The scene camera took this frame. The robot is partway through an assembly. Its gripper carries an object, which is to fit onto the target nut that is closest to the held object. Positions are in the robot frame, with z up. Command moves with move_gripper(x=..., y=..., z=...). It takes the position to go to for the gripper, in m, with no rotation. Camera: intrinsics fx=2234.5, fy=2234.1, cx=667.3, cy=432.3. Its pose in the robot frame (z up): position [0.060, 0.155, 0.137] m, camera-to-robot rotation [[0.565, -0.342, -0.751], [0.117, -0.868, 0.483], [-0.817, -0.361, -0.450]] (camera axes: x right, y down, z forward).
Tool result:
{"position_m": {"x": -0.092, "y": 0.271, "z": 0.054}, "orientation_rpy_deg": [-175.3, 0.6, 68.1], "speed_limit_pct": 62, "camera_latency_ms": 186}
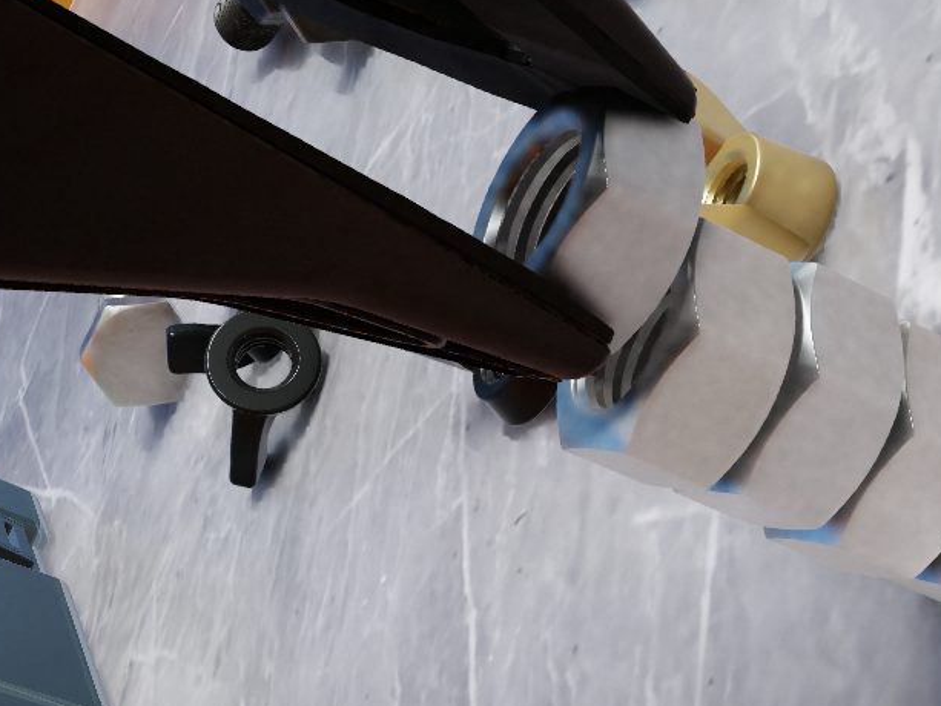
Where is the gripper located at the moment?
{"x": -0.092, "y": 0.271, "z": 0.054}
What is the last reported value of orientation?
[-175.3, 0.6, 68.1]
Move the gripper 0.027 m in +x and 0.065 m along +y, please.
move_gripper(x=-0.065, y=0.336, z=0.054)
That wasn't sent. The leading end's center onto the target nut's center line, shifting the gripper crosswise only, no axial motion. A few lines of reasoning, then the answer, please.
Now at {"x": -0.092, "y": 0.271, "z": 0.054}
Move by {"x": -0.003, "y": -0.007, "z": 0.000}
x: -0.092 - 0.003 = -0.095
y: 0.271 - 0.007 = 0.264
z: 0.054 + 0.000 = 0.054
So: move_gripper(x=-0.095, y=0.264, z=0.054)
